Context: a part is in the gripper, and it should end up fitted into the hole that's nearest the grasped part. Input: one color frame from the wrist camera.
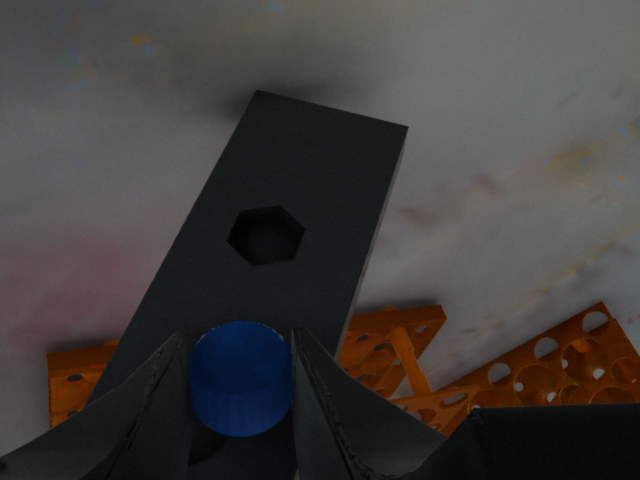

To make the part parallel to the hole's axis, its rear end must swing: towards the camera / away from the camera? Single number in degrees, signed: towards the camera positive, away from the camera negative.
11
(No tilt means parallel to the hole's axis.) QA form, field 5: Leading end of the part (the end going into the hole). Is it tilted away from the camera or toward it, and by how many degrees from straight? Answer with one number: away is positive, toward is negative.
-11°
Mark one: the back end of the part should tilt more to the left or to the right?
left
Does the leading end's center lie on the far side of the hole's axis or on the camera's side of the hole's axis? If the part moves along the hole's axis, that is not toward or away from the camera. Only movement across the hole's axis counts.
camera's side
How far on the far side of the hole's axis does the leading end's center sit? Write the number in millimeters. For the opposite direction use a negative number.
-7
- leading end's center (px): (242, 392)
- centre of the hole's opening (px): (185, 417)
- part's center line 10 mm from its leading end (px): (240, 363)
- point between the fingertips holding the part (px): (239, 322)
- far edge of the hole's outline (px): (178, 373)
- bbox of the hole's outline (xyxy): [135, 372, 234, 465]
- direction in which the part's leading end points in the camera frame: [-0.03, 0.74, 0.67]
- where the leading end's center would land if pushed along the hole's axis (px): (246, 432)
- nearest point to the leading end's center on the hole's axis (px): (173, 375)
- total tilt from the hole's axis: 11 degrees
